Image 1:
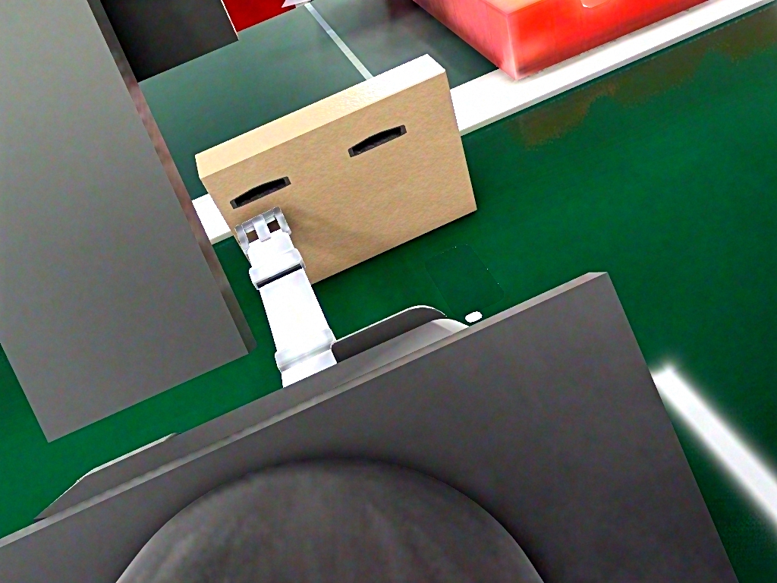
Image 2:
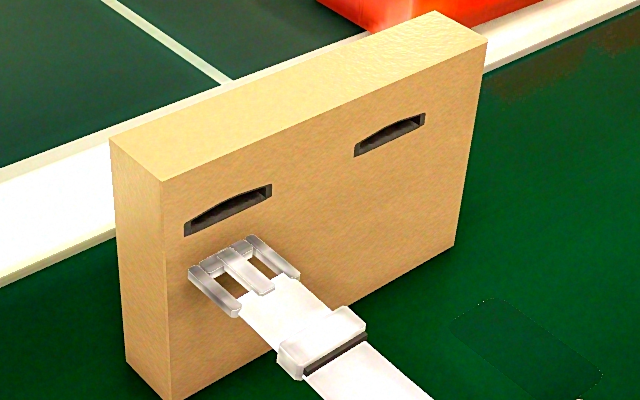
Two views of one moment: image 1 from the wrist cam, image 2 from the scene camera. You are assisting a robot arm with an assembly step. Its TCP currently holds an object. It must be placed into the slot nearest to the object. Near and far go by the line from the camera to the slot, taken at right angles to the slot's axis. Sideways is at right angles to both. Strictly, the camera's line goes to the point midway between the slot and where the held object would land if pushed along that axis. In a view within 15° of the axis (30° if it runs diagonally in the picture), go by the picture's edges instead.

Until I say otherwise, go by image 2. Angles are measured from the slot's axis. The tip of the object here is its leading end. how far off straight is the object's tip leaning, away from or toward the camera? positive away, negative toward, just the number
-2.9°

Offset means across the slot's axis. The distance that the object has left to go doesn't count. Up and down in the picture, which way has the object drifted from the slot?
Down

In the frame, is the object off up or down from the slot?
down

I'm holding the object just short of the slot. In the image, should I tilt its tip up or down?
Down

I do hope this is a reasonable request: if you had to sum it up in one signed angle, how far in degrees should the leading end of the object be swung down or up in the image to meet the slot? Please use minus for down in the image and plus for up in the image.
-2.2°
